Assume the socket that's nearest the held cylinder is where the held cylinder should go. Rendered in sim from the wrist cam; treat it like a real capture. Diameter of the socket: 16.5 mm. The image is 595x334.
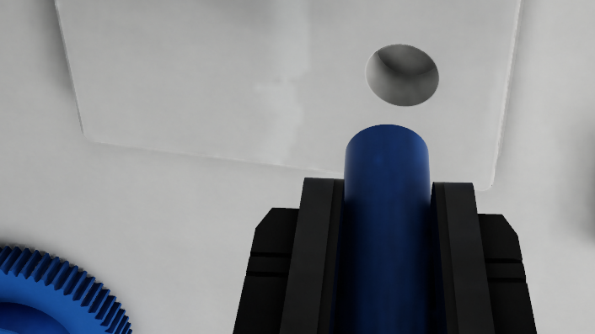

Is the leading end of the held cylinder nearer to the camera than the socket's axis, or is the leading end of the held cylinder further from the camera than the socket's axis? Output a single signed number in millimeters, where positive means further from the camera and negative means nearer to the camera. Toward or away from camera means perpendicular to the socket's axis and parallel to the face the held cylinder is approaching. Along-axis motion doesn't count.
-3.8
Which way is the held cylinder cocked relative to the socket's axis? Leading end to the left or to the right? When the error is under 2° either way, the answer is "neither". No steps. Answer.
left
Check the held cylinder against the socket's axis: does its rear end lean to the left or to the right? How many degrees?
9° right
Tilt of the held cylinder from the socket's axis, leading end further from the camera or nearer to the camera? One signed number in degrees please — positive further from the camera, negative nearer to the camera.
-2
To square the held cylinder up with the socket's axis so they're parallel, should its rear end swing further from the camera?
no
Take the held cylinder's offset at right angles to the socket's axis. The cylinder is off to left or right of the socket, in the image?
Right
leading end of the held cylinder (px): [387, 154]
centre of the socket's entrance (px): [401, 76]
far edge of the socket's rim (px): [394, 105]
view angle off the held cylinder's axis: 42°
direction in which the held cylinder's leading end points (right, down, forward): [-0.03, -0.61, 0.79]
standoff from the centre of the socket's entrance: 33.4 mm
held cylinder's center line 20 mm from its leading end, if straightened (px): [369, 225]
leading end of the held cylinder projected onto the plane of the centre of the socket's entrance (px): [409, 63]
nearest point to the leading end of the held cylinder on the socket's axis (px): [378, 167]
